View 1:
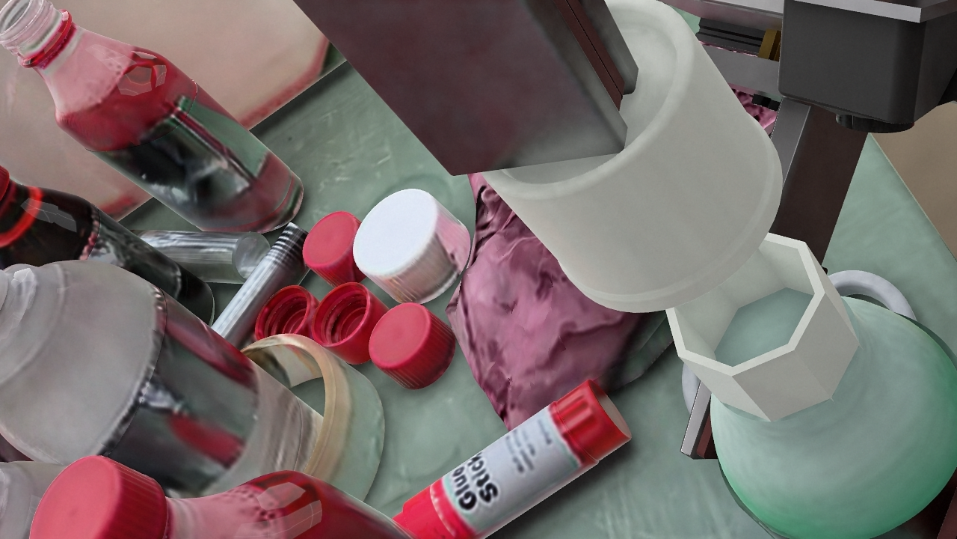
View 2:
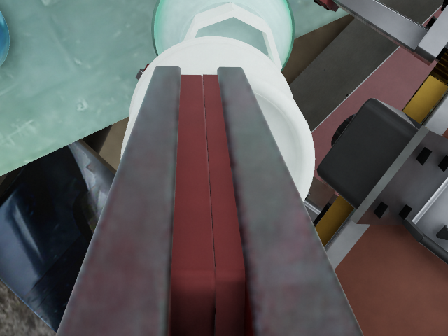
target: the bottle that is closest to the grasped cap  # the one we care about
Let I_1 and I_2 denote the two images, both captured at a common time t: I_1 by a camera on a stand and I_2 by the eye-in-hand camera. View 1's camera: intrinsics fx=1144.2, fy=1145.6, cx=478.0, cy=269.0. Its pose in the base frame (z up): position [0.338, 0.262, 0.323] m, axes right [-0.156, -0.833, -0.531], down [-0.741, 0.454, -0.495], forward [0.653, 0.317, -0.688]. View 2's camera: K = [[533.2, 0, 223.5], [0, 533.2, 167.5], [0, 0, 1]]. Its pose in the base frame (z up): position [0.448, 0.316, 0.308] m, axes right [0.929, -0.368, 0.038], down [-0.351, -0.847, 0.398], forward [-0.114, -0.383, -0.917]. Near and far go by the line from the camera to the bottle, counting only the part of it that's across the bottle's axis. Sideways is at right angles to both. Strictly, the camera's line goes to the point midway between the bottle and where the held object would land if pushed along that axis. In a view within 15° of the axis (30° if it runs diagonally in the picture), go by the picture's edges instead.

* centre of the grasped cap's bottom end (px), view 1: (671, 213)
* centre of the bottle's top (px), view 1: (741, 299)
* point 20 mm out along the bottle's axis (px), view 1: (688, 232)
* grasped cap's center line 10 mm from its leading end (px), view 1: (637, 170)
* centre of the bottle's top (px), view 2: (230, 64)
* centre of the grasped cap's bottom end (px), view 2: (212, 116)
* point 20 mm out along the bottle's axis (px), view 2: (234, 85)
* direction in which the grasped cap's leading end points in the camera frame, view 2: [-0.06, -0.38, 0.92]
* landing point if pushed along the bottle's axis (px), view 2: (210, 77)
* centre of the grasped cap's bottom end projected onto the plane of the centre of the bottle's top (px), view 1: (759, 325)
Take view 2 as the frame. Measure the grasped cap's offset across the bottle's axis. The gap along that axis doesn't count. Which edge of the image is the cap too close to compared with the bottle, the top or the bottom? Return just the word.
bottom
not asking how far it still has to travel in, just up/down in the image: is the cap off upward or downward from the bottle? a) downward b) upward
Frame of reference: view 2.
a
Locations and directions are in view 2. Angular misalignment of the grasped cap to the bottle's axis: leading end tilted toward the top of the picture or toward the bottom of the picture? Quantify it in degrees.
down, 1 degree
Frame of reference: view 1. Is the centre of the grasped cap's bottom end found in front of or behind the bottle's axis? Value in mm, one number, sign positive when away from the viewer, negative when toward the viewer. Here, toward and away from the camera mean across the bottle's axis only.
-5.9
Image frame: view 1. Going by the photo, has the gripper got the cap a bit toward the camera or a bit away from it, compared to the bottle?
A bit toward the camera, 5.9 mm.
